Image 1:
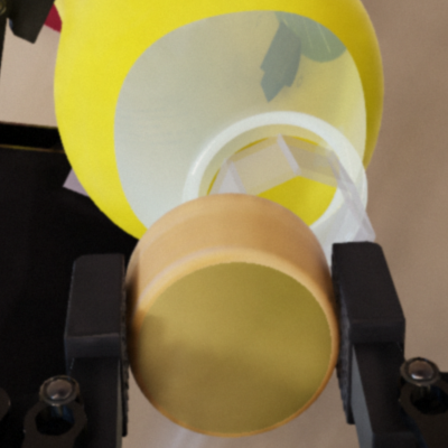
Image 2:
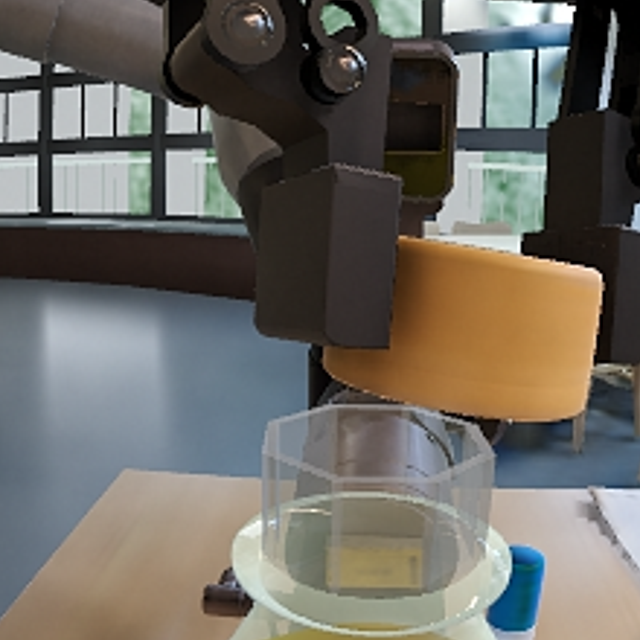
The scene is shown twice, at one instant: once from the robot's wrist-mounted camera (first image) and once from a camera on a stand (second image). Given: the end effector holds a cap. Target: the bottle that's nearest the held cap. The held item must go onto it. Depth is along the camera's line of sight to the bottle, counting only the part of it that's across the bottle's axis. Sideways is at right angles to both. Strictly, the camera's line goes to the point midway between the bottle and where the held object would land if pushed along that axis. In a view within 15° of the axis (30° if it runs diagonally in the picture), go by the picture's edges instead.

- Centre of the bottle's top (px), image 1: (297, 243)
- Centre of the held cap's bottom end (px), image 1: (227, 284)
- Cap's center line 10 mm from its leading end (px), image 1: (231, 322)
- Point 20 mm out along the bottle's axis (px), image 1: (332, 314)
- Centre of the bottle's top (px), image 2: (376, 438)
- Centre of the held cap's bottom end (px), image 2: (453, 385)
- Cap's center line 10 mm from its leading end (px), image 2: (467, 302)
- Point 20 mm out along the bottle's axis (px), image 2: (383, 253)
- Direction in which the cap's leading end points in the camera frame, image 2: [-0.15, 0.98, 0.15]
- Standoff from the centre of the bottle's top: 4 mm
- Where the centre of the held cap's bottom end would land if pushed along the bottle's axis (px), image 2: (451, 415)
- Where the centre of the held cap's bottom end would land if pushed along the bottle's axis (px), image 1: (222, 271)

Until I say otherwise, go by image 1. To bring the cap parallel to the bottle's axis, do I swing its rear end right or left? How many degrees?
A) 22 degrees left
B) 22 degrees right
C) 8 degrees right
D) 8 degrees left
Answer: C

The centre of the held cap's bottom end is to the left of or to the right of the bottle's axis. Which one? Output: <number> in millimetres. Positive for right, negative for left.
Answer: -12

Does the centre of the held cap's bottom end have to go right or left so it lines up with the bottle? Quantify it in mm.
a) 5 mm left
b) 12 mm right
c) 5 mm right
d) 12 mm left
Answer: b
